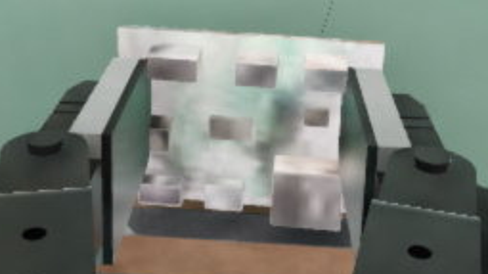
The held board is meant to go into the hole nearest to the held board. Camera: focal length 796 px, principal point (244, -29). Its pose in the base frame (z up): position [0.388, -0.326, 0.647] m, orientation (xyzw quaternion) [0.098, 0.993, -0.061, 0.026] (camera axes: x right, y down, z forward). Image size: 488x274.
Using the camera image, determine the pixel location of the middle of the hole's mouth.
(243, 226)
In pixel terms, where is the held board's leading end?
(242, 212)
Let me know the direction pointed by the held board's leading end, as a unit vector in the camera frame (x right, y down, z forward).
[-0.03, 0.95, 0.32]
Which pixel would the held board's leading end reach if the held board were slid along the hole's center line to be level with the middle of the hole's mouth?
(242, 221)
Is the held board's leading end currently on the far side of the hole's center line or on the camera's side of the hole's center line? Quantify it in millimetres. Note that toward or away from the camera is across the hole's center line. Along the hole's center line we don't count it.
Far side, 2.4 mm
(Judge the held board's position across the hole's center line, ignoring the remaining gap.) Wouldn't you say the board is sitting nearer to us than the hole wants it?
No
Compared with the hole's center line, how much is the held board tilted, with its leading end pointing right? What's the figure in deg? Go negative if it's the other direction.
-1
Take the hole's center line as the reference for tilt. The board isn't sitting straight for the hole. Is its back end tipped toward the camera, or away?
Toward
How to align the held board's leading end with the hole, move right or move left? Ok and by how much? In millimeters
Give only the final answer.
Right, 0.1 mm
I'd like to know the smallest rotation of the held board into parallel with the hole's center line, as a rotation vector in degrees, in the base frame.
[10, -2, 1]
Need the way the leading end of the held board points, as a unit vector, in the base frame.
[0.23, 0.88, -0.42]
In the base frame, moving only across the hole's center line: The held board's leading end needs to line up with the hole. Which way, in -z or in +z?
+z
